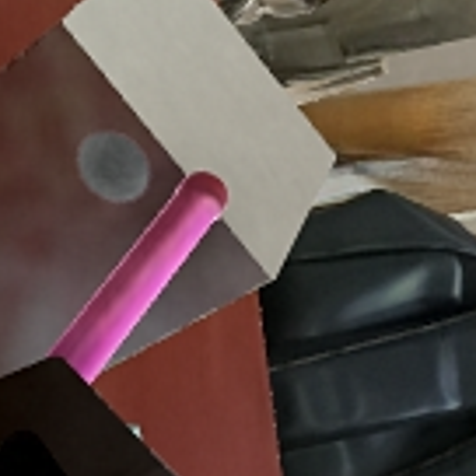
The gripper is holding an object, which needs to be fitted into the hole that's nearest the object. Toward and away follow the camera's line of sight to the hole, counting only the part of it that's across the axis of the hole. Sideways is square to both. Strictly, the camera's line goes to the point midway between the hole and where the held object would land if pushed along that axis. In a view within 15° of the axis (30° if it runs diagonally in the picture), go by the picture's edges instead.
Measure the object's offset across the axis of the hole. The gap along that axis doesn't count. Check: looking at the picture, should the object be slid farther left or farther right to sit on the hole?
Farther left

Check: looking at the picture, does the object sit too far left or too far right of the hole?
Too far right

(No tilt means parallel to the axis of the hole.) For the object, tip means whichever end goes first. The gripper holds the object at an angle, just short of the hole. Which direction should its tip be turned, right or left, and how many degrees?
Left, 1.7 degrees

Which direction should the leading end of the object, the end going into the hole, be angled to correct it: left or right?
left

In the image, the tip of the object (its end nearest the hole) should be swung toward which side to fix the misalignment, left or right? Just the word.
left

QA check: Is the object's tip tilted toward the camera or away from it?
The tip is tilted 22.5° toward the camera.

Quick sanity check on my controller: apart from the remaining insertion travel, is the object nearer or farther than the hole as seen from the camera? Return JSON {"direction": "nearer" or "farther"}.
{"direction": "nearer"}
